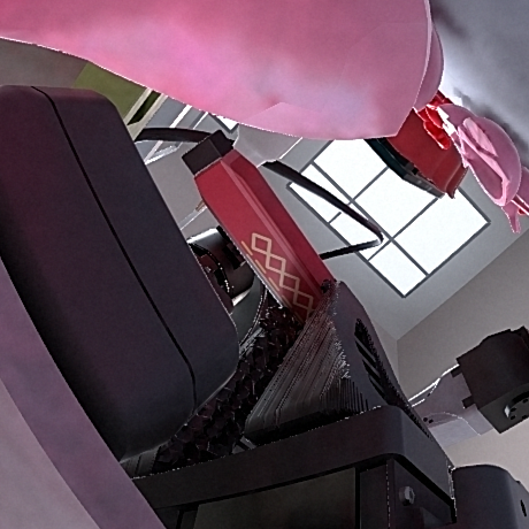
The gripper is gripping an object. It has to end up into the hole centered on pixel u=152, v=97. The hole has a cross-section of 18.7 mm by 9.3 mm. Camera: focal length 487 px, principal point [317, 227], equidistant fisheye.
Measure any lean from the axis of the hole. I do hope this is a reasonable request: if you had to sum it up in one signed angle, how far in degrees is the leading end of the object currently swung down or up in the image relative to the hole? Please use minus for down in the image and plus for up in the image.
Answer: +12°
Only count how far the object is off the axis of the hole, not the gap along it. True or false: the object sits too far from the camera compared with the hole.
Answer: True
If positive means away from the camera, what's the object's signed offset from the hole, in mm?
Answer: +12 mm
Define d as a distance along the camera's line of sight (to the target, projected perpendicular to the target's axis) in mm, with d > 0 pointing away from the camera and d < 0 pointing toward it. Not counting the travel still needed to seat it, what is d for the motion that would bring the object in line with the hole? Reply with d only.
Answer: -12
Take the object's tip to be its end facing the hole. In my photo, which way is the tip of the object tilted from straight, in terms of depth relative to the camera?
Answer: Toward the camera
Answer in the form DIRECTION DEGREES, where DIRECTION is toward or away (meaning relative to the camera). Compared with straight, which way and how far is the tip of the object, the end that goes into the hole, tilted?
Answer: toward 7
